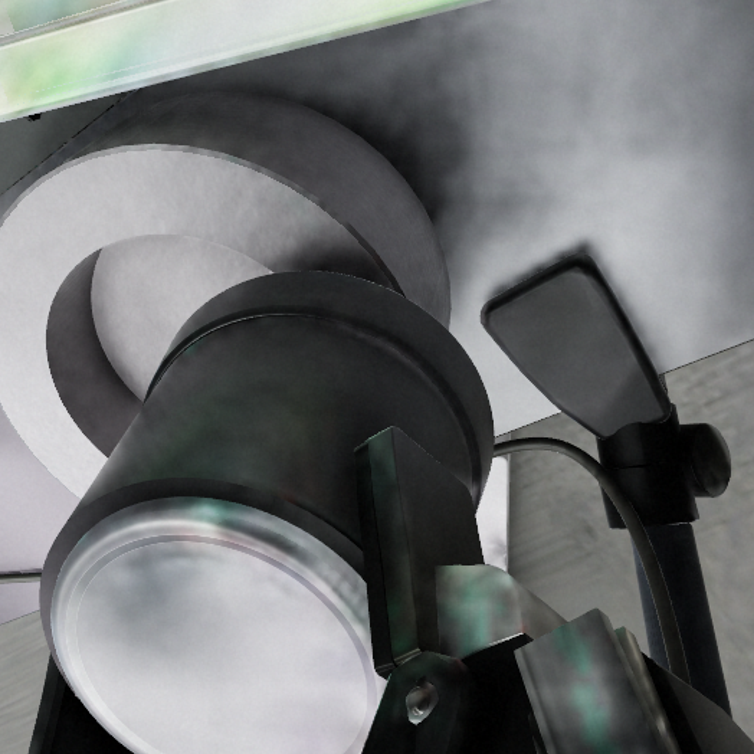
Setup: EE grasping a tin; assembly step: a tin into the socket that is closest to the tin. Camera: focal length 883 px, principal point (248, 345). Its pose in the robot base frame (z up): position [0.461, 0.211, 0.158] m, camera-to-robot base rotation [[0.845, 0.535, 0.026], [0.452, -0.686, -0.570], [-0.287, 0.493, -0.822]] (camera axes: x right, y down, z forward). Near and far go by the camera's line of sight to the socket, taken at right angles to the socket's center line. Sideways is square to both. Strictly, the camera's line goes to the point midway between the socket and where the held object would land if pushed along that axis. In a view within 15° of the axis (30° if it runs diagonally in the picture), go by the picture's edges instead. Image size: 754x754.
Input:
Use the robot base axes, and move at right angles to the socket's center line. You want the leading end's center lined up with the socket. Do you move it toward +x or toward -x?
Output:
-x

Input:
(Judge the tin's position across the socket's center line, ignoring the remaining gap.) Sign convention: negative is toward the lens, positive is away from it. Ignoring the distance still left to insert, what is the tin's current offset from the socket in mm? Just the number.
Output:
-18.7

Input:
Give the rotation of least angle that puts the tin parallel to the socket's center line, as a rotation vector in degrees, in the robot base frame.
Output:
[5, 2, 0]

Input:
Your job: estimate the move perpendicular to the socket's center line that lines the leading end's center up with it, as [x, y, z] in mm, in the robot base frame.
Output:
[-30.5, -21.8, 0.0]
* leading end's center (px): (318, 430)
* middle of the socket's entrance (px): (188, 379)
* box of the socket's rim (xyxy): [46, 235, 341, 502]
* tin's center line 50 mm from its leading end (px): (258, 574)
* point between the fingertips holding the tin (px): (251, 524)
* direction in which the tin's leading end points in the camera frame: [0.27, -0.41, 0.87]
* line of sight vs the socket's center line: 39°
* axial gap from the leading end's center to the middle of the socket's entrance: 18.2 mm
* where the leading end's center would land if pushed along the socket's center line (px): (335, 386)
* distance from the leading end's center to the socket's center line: 37.5 mm
